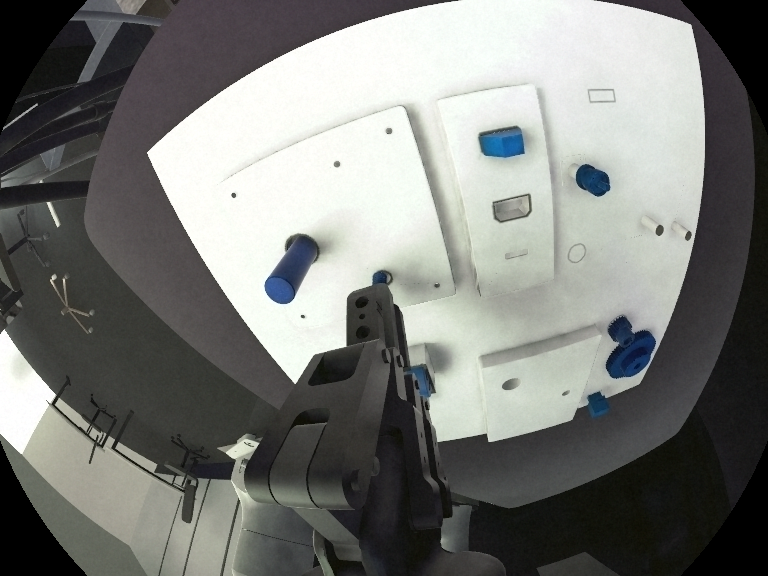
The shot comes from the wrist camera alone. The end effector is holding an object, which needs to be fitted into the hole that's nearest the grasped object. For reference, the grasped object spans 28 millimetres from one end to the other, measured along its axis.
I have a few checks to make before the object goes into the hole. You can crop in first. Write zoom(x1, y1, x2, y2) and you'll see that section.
zoom(340, 200, 440, 300)
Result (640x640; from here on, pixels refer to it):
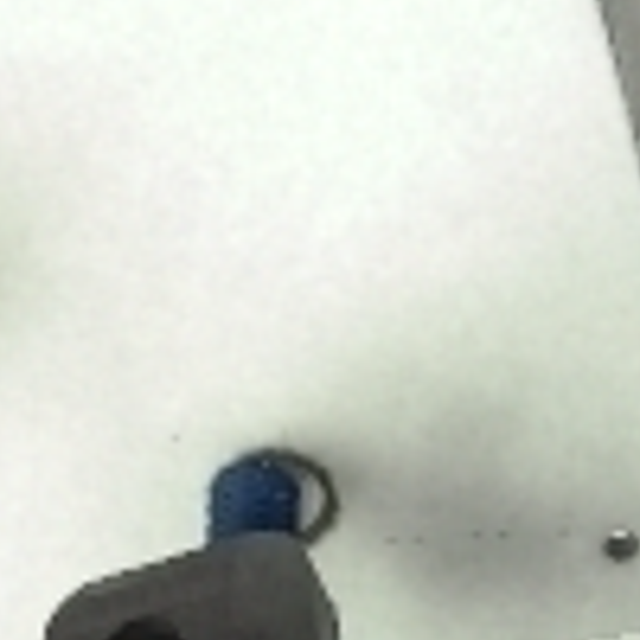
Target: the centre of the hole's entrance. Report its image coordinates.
(272, 504)
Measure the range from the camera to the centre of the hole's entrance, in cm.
16.5 cm
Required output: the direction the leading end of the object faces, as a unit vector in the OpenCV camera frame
[0.06, -0.77, 0.64]
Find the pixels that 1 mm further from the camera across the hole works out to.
9.2
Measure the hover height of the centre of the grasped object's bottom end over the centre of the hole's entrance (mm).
2.3
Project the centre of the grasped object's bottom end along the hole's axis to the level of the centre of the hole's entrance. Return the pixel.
(257, 473)
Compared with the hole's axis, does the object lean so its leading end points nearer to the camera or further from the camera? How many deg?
Unclear from this view: probably between 38 deg nearer and 8 deg nearer. A closer look or another angle would help.
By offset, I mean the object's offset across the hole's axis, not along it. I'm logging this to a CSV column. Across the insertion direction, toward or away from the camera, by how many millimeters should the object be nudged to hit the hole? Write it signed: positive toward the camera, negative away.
-3.2
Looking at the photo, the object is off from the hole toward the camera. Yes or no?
Yes
